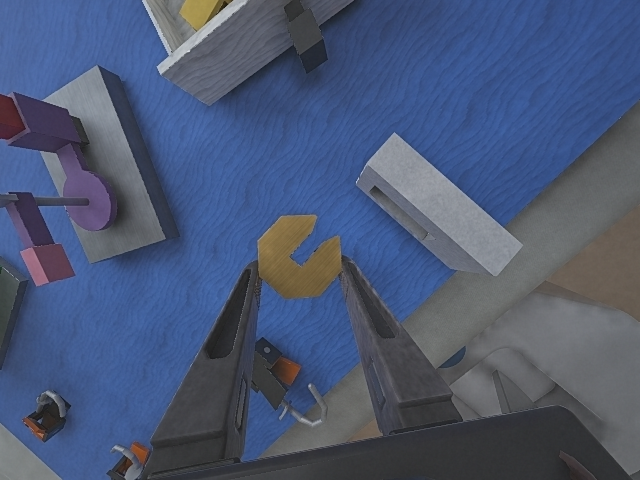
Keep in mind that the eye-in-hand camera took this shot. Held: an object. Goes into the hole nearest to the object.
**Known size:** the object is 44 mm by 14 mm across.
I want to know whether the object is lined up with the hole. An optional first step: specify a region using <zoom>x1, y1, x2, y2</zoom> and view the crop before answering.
<zoom>250, 110, 530, 390</zoom>
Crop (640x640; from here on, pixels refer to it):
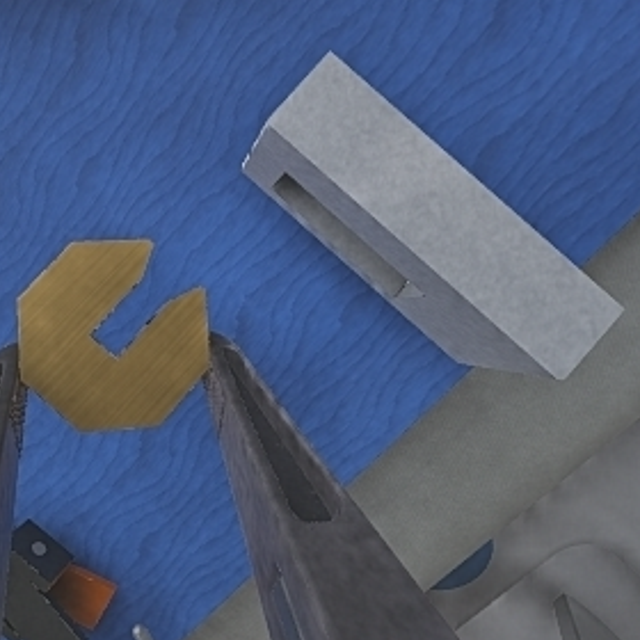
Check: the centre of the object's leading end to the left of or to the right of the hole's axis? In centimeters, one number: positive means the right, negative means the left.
-2.70
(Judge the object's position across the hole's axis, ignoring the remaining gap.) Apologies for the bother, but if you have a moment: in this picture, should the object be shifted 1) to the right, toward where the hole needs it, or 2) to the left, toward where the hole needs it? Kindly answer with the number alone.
1
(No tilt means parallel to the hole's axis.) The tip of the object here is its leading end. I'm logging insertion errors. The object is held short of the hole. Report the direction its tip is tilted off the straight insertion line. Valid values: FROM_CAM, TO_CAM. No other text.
FROM_CAM
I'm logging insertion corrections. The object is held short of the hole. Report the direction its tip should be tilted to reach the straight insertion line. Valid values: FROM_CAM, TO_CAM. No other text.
TO_CAM
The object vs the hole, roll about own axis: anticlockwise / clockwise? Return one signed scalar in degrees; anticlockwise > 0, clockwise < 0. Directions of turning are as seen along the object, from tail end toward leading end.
-3
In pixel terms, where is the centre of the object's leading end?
(173, 268)
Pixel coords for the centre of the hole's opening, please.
(342, 238)
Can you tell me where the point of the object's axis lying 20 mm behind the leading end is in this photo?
(120, 327)
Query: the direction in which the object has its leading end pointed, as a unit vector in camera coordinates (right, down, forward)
[0.66, -0.74, 0.14]
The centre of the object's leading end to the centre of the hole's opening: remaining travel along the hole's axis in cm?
3.52 cm
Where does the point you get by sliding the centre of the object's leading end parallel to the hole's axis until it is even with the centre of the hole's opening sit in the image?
(265, 167)
